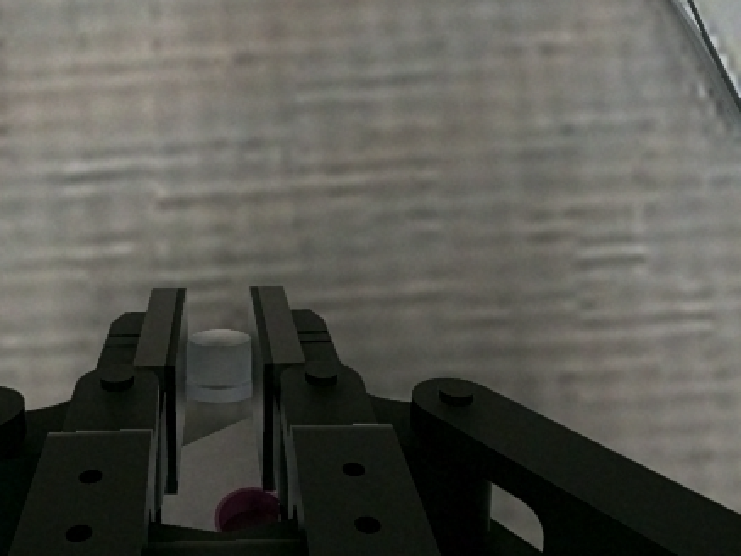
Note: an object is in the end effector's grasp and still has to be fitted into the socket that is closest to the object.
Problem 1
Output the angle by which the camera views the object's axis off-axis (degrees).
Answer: 70.8°
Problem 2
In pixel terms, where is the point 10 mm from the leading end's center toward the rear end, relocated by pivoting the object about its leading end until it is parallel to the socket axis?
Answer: (218, 350)
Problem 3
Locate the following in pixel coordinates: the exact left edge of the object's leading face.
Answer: (183, 391)
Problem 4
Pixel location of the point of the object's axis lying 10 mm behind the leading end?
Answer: (219, 340)
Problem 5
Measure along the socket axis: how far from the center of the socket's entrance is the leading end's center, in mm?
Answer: 38.6 mm
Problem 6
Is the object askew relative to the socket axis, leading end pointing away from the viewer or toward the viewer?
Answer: Toward
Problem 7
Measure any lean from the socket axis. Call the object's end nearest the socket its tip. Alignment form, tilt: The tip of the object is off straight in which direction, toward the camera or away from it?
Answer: The tip is off straight by 23.4° toward the camera.
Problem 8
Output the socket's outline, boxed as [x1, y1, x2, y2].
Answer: [218, 490, 287, 547]
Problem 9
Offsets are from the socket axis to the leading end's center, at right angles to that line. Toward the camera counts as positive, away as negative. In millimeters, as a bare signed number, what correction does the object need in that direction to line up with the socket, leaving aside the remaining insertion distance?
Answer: -2.3
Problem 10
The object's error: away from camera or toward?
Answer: Toward the camera.
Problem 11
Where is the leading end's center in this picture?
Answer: (219, 390)
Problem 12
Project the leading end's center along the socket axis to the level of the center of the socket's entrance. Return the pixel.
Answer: (223, 527)
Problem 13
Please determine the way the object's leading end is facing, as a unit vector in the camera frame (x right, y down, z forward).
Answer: [0.00, 1.00, 0.04]
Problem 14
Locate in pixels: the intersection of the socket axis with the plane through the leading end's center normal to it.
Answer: (253, 382)
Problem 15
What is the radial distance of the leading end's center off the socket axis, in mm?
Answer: 7.0 mm
